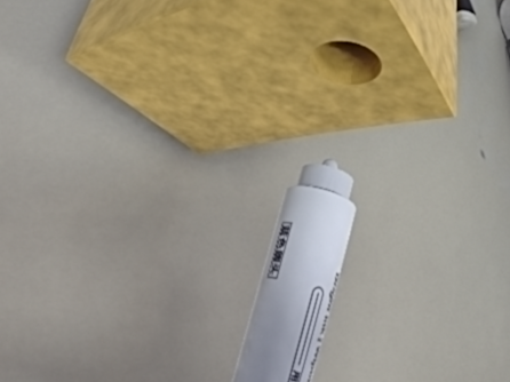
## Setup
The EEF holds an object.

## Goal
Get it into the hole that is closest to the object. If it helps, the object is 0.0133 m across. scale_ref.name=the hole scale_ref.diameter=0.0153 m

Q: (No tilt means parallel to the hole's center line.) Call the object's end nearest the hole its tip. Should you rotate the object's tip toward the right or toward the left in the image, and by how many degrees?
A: Toward the left, 6°
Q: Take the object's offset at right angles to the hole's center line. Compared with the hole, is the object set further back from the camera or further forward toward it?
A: Further forward
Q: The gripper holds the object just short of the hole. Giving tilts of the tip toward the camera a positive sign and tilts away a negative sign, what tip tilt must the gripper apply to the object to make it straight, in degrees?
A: -7°
